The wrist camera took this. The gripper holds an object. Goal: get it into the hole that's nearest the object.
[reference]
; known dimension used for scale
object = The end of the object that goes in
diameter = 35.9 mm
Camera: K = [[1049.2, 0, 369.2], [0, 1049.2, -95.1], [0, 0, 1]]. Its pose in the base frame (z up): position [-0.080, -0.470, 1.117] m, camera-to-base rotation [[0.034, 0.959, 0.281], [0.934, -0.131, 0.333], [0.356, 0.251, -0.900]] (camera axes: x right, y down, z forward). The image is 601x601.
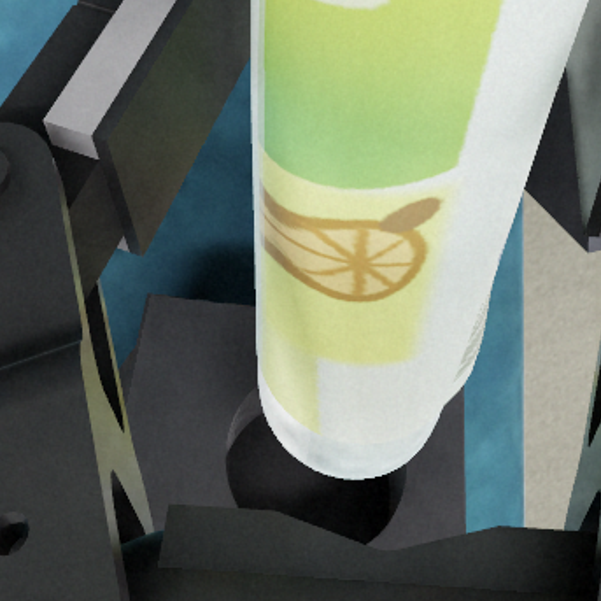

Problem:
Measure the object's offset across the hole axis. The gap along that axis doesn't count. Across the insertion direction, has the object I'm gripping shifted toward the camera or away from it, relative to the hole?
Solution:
It has shifted away from the camera.
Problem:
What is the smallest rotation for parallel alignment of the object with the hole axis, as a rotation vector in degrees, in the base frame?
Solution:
[-3, 0, -5]
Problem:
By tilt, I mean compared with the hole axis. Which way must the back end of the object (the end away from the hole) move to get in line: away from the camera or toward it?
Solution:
Away from the camera
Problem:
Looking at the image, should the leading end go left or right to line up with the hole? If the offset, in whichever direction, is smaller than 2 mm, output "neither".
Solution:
neither
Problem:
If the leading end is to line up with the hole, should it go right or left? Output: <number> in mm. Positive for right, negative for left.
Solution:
-1.5
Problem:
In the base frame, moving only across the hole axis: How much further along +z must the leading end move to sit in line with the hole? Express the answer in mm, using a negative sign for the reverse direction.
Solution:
+4.4
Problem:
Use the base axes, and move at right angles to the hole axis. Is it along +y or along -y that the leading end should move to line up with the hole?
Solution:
-y
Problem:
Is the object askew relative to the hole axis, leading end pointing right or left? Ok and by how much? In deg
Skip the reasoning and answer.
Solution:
Right, 4.0 deg
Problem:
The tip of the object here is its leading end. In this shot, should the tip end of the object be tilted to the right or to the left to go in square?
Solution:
It should be tilted to the left.
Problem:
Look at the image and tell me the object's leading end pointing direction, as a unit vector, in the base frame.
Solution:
[0.87, 0.07, -0.48]
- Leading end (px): (351, 382)
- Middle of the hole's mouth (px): (317, 454)
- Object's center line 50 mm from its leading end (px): (370, 260)
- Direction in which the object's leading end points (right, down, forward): [-0.07, 0.70, 0.71]
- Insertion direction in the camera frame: [-0.16, 0.72, 0.67]
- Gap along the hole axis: 19.5 mm
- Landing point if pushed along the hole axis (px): (337, 421)
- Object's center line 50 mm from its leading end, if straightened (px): (397, 251)
